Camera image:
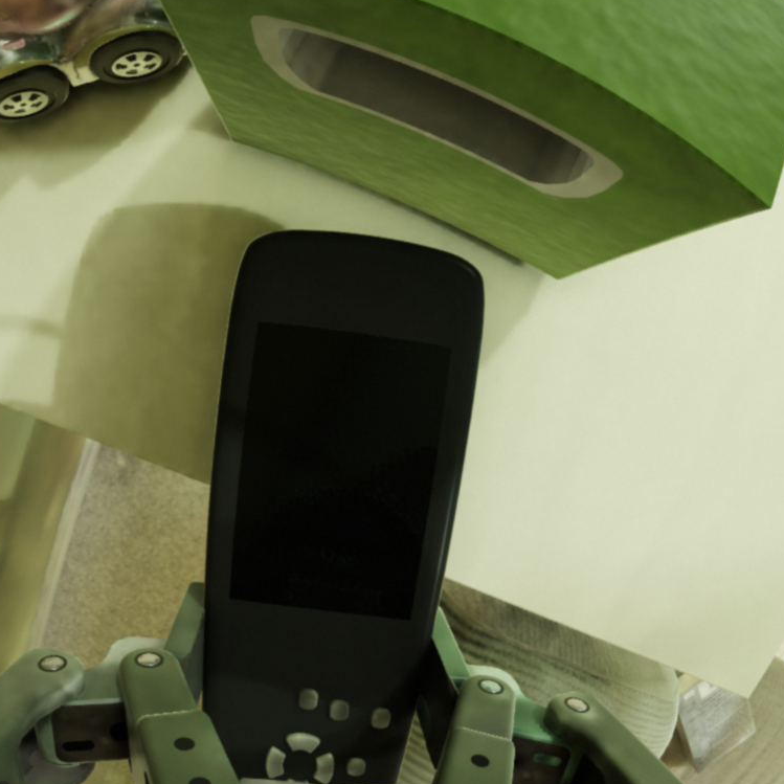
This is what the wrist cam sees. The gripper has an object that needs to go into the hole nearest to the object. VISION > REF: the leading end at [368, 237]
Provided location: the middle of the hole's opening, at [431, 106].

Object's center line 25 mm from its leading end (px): [353, 341]
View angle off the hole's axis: 62 degrees
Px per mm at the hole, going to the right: 5.3
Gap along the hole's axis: 23.3 mm
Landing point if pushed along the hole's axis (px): [408, 155]
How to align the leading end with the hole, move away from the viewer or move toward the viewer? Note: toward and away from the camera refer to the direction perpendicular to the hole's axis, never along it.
Toward
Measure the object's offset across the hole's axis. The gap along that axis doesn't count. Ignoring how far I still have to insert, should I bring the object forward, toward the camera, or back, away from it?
I should bring it forward.
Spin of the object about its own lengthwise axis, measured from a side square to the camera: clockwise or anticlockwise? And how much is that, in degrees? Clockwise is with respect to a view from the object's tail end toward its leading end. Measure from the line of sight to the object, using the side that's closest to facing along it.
1 degree clockwise
